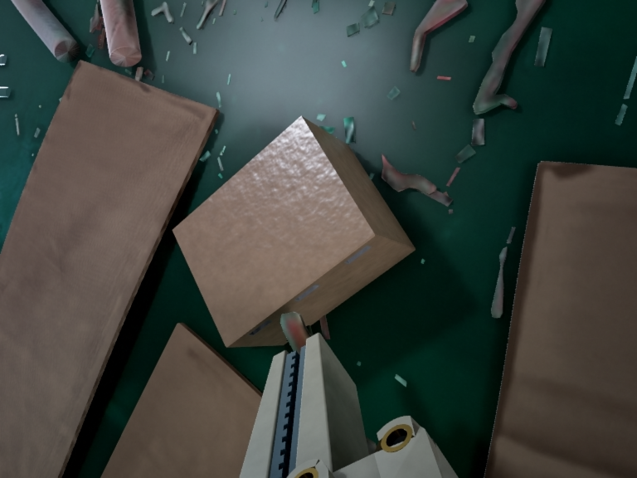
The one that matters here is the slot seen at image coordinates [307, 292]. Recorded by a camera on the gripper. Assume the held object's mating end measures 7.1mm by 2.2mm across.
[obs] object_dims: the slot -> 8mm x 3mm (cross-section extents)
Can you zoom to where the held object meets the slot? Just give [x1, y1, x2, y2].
[240, 250, 360, 370]
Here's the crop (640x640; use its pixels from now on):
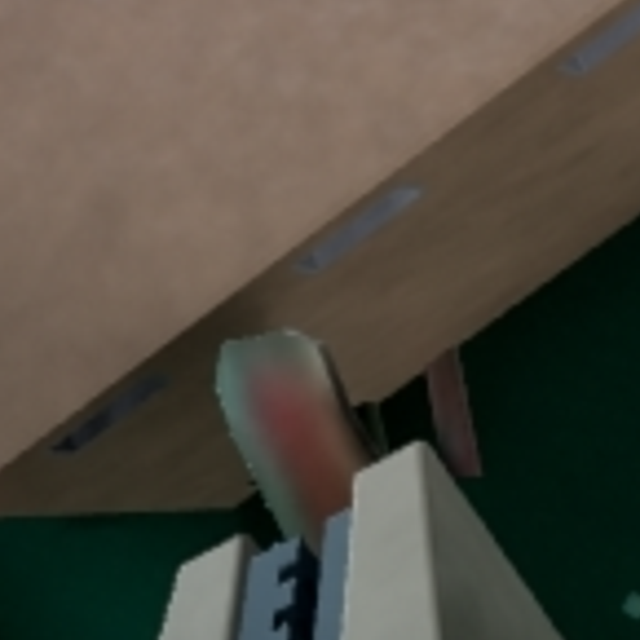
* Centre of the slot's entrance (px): [358, 229]
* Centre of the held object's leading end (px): [245, 332]
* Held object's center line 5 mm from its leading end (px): [287, 410]
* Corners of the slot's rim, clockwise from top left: [294, 266], [397, 189], [422, 192], [321, 268]
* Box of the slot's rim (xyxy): [294, 189, 422, 268]
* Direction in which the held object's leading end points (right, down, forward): [-0.49, -0.84, 0.25]
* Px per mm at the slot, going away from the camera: 5.5
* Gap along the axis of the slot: 3.3 mm
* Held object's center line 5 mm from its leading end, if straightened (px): [284, 409]
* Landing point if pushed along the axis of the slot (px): [219, 283]
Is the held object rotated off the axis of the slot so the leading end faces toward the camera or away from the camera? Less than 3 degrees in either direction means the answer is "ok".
Toward
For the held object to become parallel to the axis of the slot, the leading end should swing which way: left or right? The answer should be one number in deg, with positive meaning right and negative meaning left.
1
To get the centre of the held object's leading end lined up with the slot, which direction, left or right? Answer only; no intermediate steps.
Right
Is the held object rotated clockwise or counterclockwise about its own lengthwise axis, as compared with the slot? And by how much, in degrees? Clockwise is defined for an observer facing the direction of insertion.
Clockwise, 10 degrees
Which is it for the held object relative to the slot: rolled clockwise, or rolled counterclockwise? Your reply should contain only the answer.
Clockwise
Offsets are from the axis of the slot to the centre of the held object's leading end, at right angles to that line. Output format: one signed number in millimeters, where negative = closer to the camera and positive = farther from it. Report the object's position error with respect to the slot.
-3.2
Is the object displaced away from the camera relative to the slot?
No
